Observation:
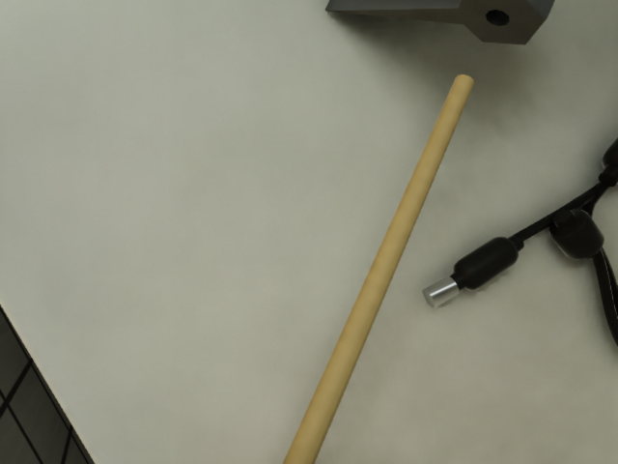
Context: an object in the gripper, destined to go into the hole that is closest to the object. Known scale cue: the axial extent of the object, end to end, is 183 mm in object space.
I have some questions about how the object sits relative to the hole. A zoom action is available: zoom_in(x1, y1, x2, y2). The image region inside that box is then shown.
zoom_in(378, 0, 618, 240)
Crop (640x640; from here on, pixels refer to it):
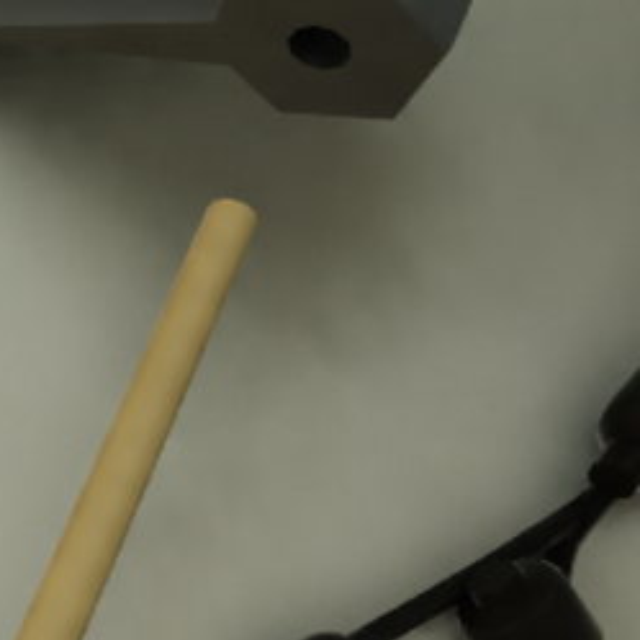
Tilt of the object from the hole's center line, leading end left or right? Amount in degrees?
left, 0.3°
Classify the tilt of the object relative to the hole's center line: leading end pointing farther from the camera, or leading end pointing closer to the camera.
farther
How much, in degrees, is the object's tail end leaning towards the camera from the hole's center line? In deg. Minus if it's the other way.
+5.2
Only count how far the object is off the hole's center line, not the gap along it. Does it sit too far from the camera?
Yes.
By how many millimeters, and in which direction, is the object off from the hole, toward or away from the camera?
1 mm away from the camera
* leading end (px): (232, 215)
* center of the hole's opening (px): (319, 48)
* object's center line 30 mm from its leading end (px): (99, 521)
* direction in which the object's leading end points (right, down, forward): [0.42, -0.88, 0.20]
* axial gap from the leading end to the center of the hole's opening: 16 mm
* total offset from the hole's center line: 2 mm
